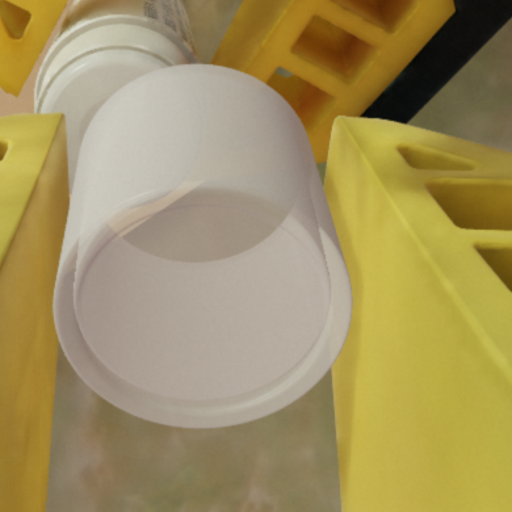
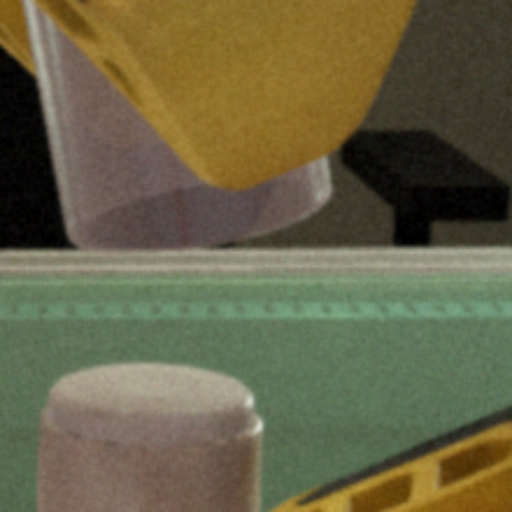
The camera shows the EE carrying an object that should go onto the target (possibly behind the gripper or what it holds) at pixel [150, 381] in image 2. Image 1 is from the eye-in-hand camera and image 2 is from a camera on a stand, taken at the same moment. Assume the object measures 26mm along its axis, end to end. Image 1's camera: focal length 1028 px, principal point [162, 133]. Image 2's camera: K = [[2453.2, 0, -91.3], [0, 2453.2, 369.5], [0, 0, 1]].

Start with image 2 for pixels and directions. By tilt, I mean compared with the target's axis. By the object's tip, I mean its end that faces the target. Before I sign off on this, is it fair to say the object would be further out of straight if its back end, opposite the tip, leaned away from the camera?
No
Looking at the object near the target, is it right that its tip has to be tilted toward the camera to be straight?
Yes
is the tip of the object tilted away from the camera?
yes
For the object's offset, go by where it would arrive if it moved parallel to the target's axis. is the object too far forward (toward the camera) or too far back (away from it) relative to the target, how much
too far forward, 8.3 mm
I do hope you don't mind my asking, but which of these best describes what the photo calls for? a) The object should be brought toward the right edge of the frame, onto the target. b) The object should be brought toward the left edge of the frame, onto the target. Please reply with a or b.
b
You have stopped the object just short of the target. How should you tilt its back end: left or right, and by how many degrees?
Right, 11°
